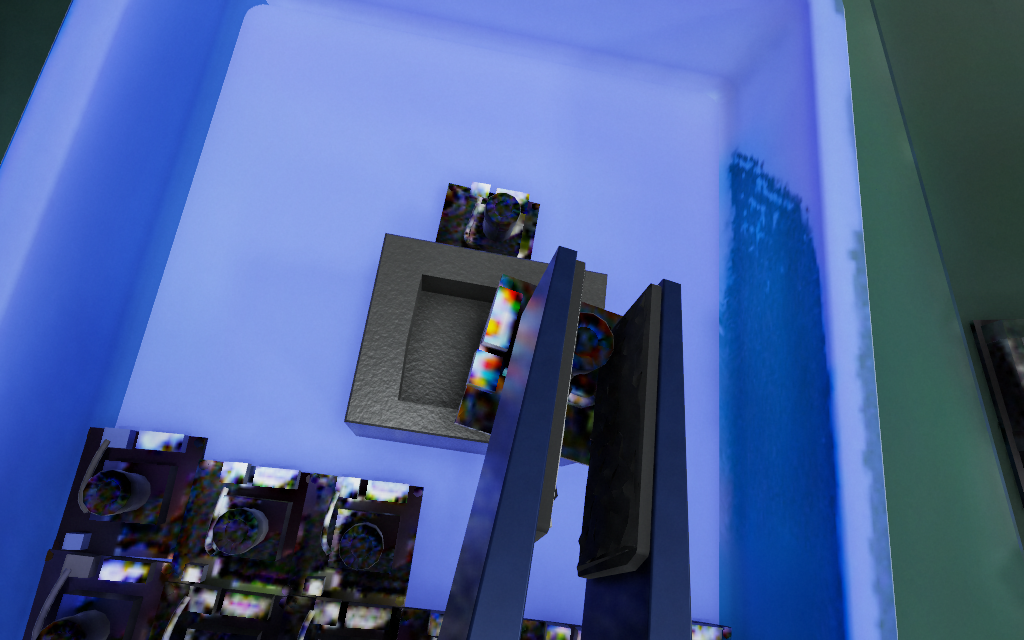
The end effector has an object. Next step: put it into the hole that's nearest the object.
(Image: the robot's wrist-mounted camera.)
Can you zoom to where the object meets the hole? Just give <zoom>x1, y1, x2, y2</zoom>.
<zoom>350, 210, 780, 640</zoom>
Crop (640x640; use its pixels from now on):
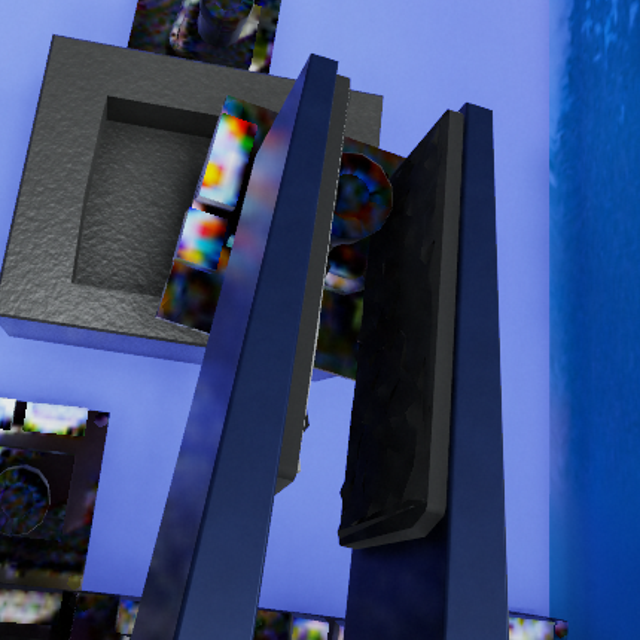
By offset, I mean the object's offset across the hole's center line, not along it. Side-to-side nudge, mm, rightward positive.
-15.6 mm
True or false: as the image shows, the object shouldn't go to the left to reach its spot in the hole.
False
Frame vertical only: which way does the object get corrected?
Toward the top
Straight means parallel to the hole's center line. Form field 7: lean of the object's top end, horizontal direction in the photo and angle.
Right, 2°
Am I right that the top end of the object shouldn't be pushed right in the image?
Yes
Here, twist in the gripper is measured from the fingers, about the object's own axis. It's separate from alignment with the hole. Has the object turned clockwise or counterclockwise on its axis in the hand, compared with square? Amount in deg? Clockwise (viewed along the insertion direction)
Clockwise, 3°
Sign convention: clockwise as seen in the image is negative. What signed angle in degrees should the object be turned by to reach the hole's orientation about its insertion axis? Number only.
8
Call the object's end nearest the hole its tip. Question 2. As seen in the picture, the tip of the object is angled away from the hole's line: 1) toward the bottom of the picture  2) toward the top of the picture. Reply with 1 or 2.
2
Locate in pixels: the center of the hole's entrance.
(185, 202)
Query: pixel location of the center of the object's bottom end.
(299, 241)
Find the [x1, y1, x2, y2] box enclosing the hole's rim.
[67, 95, 292, 314]
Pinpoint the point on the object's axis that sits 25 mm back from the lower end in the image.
(346, 215)
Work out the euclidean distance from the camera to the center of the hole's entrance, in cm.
18.3 cm
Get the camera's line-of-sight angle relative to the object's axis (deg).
17°
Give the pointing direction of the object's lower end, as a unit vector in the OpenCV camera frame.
[-0.19, 0.23, 0.95]
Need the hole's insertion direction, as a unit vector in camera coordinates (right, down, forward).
[-0.16, 0.29, 0.94]
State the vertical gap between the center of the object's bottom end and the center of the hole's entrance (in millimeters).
36.9 mm
